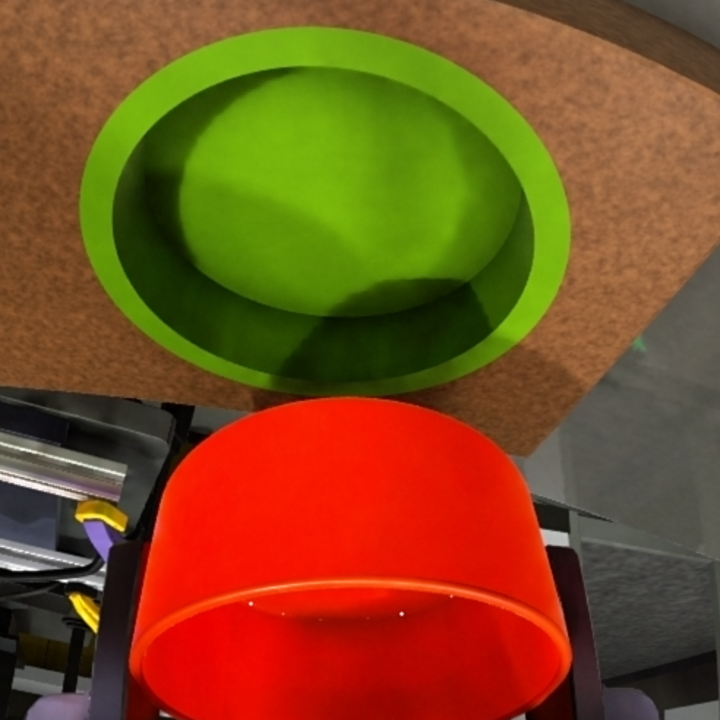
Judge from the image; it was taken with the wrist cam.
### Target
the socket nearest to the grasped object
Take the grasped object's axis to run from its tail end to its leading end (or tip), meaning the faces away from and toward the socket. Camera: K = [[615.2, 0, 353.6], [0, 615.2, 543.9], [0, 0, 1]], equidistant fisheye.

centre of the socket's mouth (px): (318, 258)
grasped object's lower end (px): (347, 527)
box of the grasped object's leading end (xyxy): [165, 390, 525, 612]
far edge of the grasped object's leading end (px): (336, 613)
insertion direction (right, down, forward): [0.07, -0.93, 0.36]
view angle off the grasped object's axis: 54.3°
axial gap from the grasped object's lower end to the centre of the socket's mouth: 38.0 mm
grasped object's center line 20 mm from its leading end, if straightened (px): (339, 629)

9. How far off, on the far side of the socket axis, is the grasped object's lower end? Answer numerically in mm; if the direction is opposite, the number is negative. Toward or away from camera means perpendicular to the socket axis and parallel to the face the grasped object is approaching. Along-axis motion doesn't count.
31.8

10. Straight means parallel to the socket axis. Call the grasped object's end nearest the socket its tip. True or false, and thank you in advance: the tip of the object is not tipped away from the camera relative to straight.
False

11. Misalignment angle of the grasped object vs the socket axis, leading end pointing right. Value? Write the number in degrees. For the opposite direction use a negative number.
-3.9

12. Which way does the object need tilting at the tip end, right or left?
Right
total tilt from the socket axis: 14.3°
